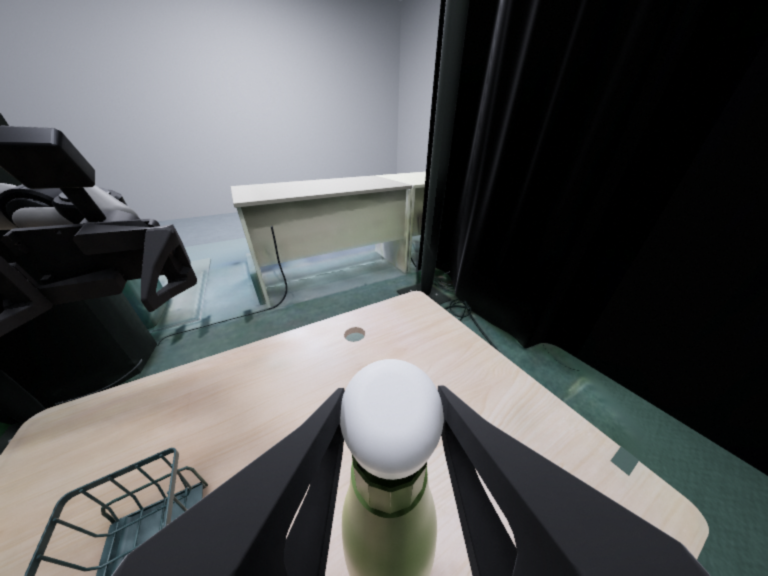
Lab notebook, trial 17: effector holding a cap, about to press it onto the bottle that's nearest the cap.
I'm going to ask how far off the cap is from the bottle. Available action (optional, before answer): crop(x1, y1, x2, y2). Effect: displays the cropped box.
crop(290, 356, 510, 576)
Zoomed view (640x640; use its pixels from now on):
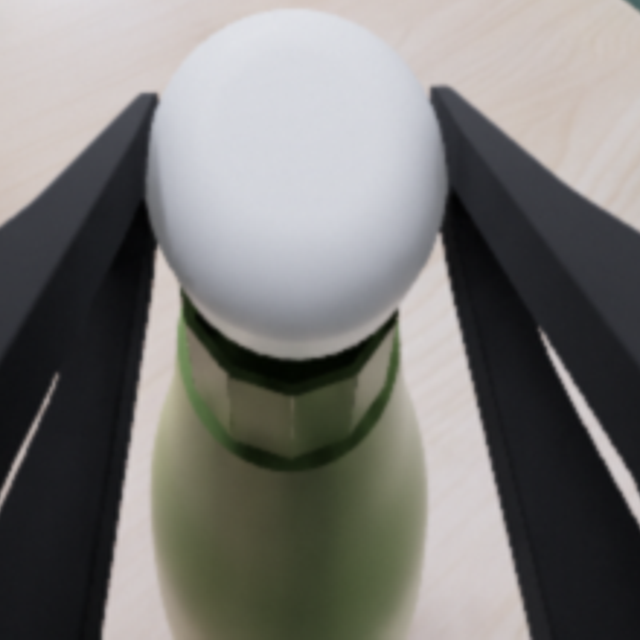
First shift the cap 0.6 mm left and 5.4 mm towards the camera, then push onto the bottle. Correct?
Not yet. Swing the cap's top 15° away from the camera, pivoting on its lower end. Then make that move, and slide it straight on.
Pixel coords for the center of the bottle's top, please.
(289, 254)
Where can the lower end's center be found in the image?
(294, 192)
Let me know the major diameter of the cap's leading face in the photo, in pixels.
297 px
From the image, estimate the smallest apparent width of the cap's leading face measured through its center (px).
264 px
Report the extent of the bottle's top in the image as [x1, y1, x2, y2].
[174, 147, 402, 395]
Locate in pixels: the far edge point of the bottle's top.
(292, 146)
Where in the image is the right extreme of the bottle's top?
(404, 261)
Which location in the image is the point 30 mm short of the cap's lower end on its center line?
(297, 130)
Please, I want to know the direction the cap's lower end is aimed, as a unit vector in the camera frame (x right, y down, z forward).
[0.01, 0.68, 0.73]
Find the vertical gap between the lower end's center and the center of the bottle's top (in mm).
8.9 mm
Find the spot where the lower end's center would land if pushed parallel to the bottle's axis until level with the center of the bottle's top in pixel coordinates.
(293, 221)
